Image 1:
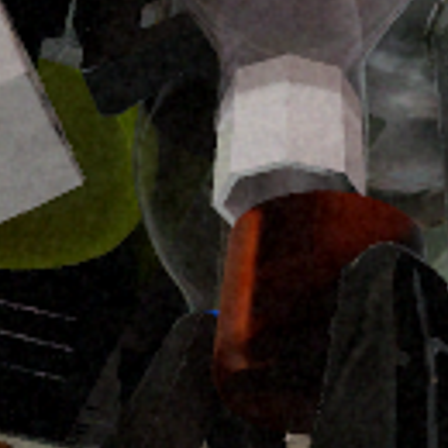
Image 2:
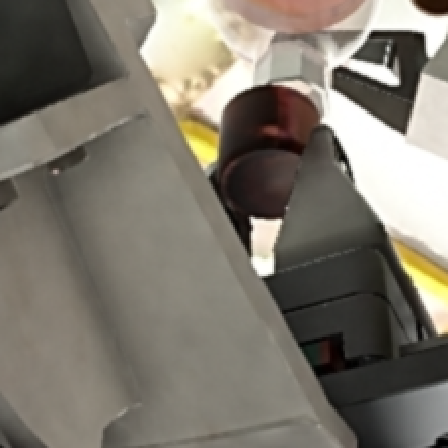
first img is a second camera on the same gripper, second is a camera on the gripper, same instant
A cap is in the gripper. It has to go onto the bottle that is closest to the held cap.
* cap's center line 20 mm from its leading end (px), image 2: (270, 176)
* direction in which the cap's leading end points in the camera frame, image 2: [0.00, -0.67, 0.74]
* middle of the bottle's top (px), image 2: (290, 108)
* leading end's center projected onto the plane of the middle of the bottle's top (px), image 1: (325, 201)
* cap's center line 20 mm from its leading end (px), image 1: (322, 377)
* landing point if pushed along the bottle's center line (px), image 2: (271, 107)

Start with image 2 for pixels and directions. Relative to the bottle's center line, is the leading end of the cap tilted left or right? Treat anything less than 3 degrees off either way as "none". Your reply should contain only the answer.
none

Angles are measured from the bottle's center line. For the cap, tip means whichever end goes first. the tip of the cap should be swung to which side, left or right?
right
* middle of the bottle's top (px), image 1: (289, 205)

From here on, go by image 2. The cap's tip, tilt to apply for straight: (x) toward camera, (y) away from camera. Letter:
y
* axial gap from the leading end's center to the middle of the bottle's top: 8 mm
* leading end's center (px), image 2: (270, 124)
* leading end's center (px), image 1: (326, 250)
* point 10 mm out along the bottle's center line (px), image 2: (290, 129)

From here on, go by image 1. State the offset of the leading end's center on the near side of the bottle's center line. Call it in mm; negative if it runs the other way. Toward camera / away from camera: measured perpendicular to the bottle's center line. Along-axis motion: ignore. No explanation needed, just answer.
1
